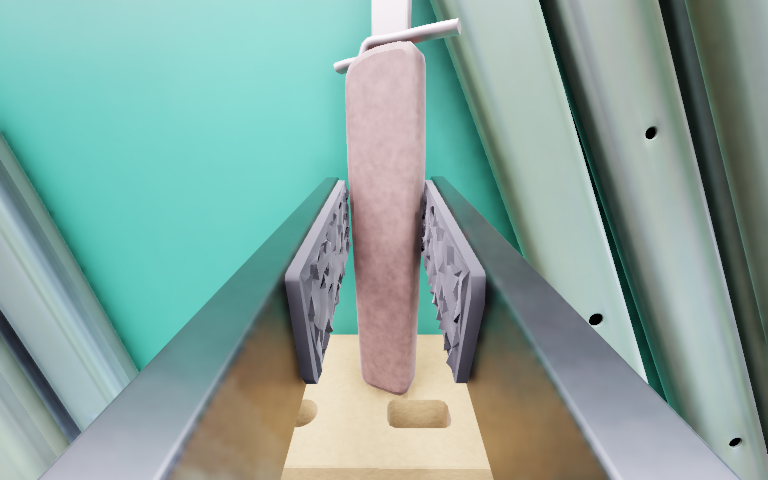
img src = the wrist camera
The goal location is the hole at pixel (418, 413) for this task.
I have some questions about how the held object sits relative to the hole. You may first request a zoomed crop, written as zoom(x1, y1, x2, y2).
zoom(210, 150, 500, 440)
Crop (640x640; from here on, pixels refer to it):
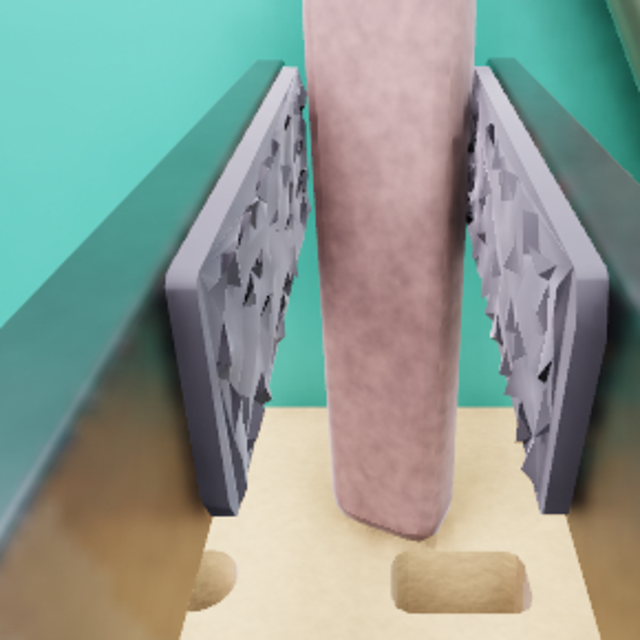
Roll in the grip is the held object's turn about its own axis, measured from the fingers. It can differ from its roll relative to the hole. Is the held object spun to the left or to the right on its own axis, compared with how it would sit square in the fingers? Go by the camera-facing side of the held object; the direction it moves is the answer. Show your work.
Across its leading end, its midline runs from [350, 501] to [438, 532]
Square in the fingers, that would run from [344, 516] to [441, 516]
So it's rolled about 25° to the left
=> left
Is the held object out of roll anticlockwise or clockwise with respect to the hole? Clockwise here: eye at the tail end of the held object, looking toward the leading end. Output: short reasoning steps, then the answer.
Across its leading end, its midline runs from [350, 501] to [438, 532]
Matched to the hole, that would run from [344, 516] to [441, 516]
So it's rolled about 25° clockwise
=> clockwise
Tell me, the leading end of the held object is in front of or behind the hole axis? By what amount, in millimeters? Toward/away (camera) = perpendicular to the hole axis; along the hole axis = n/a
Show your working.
Leading end at [393, 516], hole at [459, 580]
Gap along the axis ≈ 0.3 mm
Pushed straight in, it lands at [393, 518]
Its miss has a component of 59.1 px away from the viewer
Scale that way ≈ 5.19 px/mm
Offset = 59.1 / 5.19 = 11.4 mm
=> behind, 11.4 mm
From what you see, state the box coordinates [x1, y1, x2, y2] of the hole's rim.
[390, 550, 531, 614]
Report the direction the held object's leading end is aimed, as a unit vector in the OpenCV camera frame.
[0.01, 0.97, 0.25]
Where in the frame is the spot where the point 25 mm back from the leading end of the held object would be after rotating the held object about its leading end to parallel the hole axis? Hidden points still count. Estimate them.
[392, 375]
